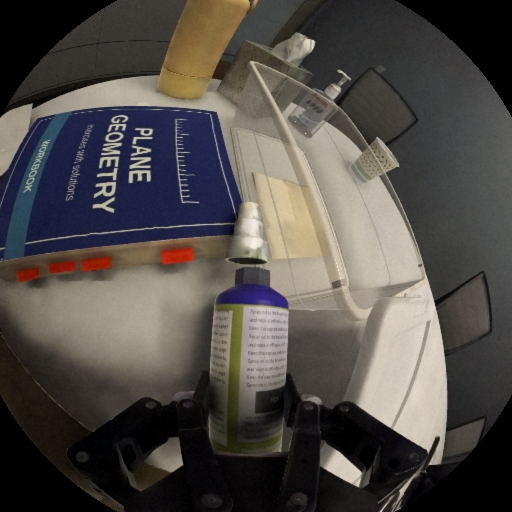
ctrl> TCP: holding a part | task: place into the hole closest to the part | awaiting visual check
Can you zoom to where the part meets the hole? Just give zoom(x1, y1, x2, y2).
zoom(140, 250, 340, 450)
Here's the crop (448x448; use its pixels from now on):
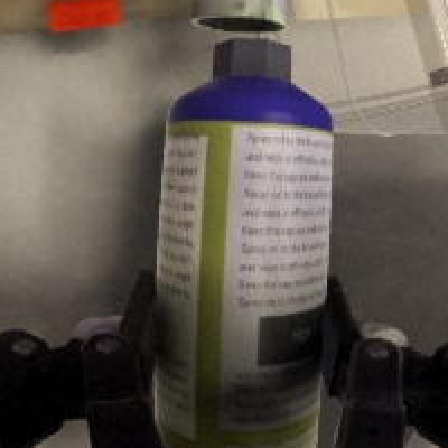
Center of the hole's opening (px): [237, 25]
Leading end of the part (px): [254, 50]
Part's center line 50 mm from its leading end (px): [245, 209]
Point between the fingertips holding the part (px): [238, 294]
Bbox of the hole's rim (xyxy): [196, 16, 278, 32]
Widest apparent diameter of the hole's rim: 82 px
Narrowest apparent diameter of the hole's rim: 14 px
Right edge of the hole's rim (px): [279, 27]
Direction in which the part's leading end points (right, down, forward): [0.05, -0.93, 0.36]
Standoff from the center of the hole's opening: 8 mm
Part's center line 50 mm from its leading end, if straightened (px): [244, 205]

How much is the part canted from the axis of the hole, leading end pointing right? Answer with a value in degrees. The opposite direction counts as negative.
0

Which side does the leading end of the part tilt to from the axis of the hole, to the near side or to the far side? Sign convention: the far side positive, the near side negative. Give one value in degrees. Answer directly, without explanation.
10

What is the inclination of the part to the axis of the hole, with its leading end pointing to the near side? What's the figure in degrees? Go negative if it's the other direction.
-10

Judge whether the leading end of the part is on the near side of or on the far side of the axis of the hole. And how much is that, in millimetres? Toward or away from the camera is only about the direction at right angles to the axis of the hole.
Can't tell exactly from this view: somewhere between 8 mm to the near side and 10 mm to the far side. I'd look again from closer, or from another side.

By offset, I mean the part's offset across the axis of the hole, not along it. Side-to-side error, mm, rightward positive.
6 mm

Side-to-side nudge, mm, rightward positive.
-6 mm
